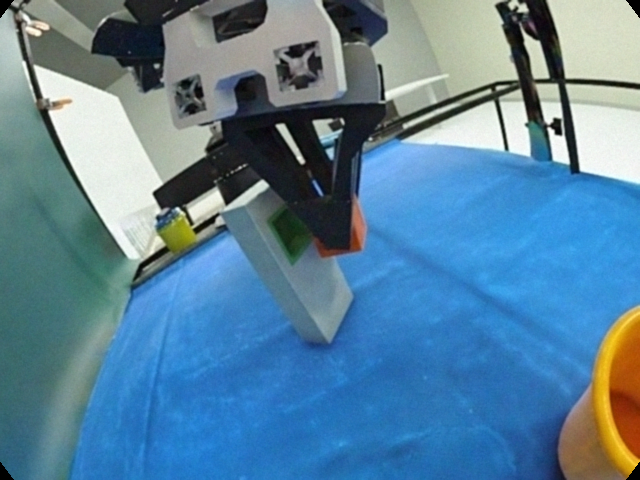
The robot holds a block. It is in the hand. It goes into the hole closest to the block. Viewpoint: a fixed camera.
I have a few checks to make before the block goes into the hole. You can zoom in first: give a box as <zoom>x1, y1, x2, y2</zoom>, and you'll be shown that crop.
<zoom>230, 150, 390, 310</zoom>
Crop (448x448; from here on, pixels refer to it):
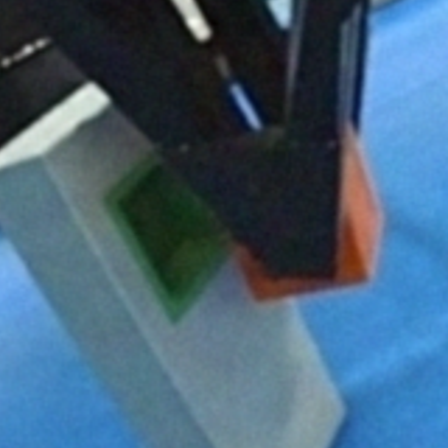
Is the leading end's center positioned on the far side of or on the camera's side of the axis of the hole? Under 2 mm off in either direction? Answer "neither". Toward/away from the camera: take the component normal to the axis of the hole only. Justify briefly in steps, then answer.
Leading end at (248, 221), hole at (178, 221)
Gap along the axis ≈ 13.5 mm
Pushed straight in, it lands at (198, 229)
Its miss has a component of 18.8 px away from the camera
Scale that way ≈ 2.94 px/mm
Offset = 18.8 / 2.94 = 6.4 mm
Final answer: far side
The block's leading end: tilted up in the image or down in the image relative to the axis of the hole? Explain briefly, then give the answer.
Leading end at (248, 221)
20 mm back along its center line: (339, 202)
If it were straight, that would be at (331, 209)
The difference has a component of 5.4 px up in the image
At about 5.07 px/mm, that's 5.4 / 5.07 = 1.1 mm
Its tail end leans asin(1.1 / 20) = 3° that way, so its leading end points down in the image
Final answer: down
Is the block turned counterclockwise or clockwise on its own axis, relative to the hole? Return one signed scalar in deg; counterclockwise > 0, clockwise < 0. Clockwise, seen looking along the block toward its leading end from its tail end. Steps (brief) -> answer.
Across its leading end, its midline runs from (226, 169) to (268, 270)
Matched to the hole, that would run from (226, 169) to (269, 270)
So it's rolled about 1° clockwise
Final answer: -1
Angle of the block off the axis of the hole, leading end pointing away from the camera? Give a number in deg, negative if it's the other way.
-13
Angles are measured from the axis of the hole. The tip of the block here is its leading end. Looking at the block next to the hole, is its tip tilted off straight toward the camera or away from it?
Its tip is tilted off toward the camera.
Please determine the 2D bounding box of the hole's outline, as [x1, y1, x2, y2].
[116, 139, 231, 307]
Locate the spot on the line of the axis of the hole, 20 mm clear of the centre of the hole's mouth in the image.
(255, 208)
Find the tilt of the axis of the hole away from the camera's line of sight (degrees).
50
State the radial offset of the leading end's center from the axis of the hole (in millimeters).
6.8
